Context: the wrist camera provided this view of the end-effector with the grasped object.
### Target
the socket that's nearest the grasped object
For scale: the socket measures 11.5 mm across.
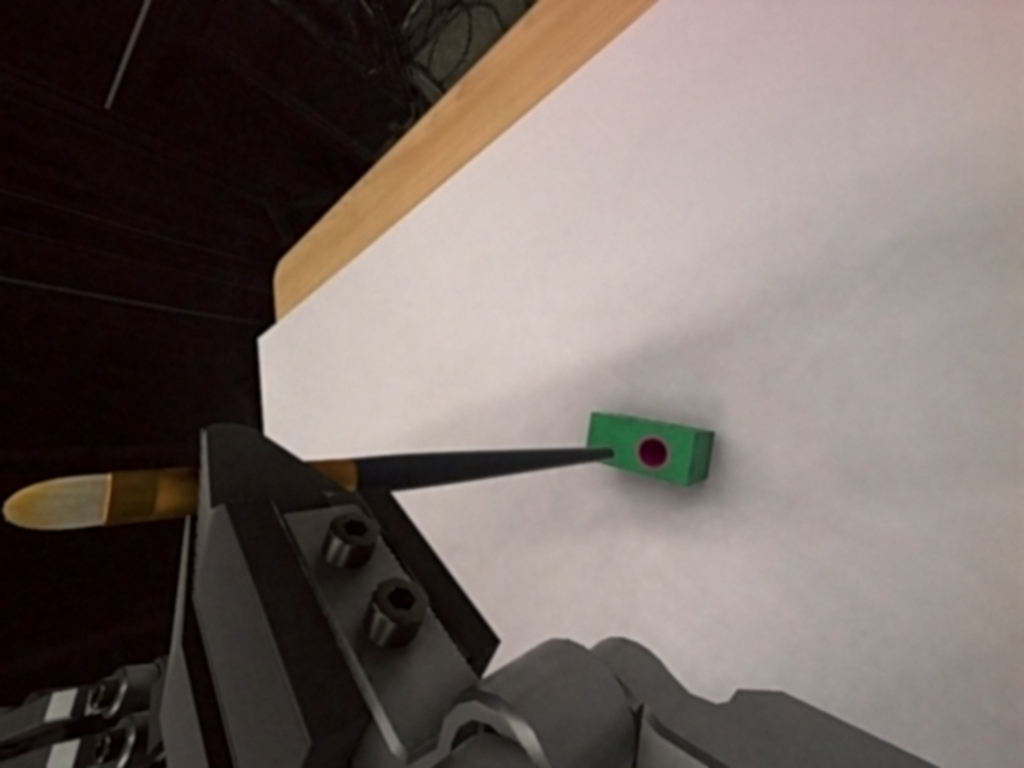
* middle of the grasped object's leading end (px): (609, 453)
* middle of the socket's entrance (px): (652, 452)
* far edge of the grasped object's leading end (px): (603, 453)
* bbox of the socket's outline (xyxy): [639, 438, 666, 466]
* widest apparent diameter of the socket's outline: 29 px
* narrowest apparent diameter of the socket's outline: 27 px
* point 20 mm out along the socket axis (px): (634, 454)
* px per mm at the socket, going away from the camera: 2.4
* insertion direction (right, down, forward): [0.60, 0.08, 0.79]
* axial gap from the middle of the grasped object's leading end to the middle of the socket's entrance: 23.7 mm
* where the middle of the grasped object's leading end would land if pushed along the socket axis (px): (632, 450)
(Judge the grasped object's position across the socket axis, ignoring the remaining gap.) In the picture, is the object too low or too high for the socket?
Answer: It's too high in the picture.
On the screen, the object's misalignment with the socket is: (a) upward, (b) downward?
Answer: (a) upward
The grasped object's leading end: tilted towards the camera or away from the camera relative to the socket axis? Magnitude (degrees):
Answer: towards, 3°
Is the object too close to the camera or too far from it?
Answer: Too far
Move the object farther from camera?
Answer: No
